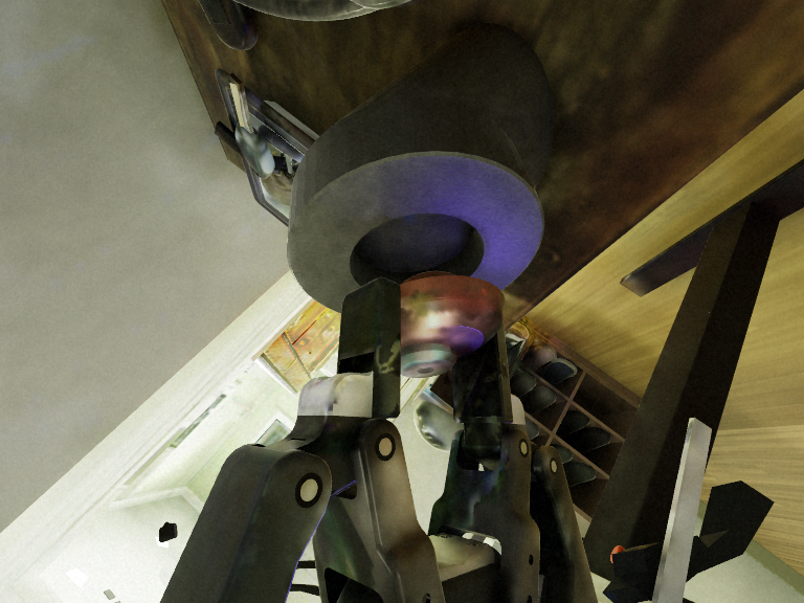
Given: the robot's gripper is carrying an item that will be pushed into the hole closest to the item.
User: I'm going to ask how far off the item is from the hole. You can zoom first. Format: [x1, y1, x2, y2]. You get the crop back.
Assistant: [260, 110, 570, 420]
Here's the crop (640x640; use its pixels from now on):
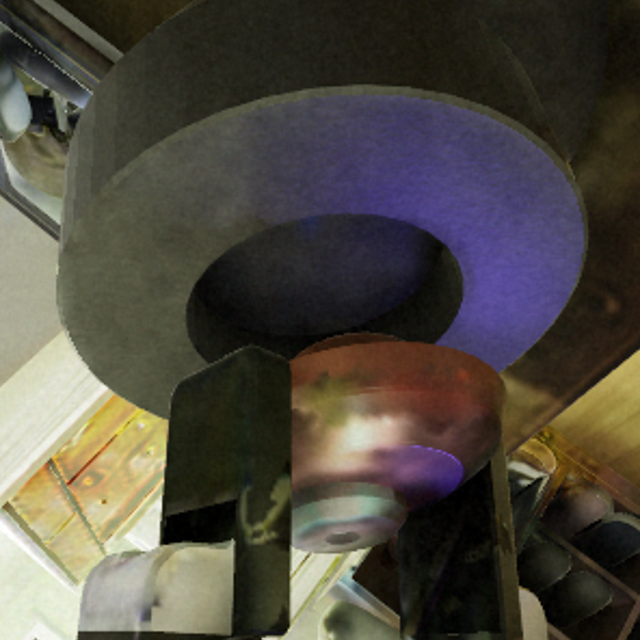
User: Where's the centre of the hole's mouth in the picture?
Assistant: (325, 316)
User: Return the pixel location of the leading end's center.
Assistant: (351, 369)
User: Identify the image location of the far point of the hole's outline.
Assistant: (339, 388)
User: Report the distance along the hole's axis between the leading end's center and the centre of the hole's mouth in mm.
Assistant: 15 mm
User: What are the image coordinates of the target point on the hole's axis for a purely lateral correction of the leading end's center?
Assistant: (336, 381)
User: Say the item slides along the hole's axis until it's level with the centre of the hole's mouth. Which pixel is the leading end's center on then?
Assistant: (339, 304)
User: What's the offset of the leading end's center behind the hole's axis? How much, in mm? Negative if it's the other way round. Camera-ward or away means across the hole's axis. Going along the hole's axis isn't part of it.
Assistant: -3
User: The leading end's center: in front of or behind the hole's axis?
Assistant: in front
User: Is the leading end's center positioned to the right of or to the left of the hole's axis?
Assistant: right
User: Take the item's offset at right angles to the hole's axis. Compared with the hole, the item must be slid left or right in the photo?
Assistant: Left
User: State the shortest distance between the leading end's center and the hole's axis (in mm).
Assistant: 4
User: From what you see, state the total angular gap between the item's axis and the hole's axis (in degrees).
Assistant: 1
